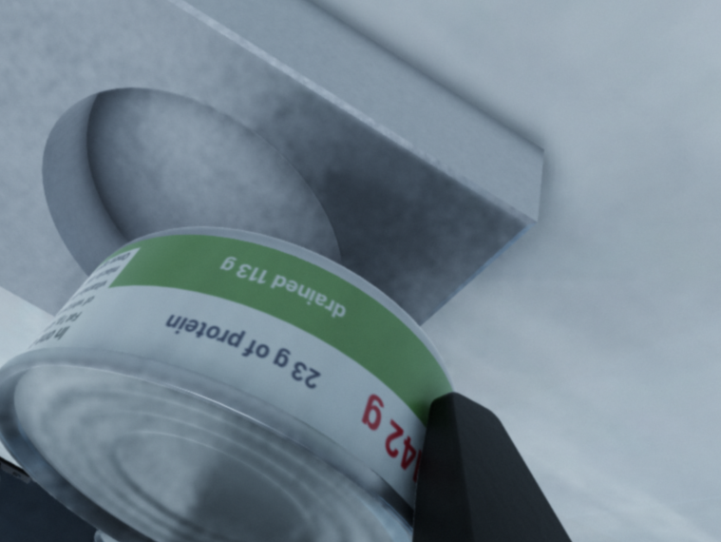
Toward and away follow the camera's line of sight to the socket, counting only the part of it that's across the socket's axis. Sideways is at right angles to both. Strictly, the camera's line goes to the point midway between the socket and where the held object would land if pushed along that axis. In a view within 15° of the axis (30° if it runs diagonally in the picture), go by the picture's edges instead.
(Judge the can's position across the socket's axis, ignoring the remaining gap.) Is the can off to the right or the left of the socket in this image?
The right
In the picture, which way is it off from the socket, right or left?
right
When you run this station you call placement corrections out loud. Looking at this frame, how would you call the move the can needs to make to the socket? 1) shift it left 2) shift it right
1
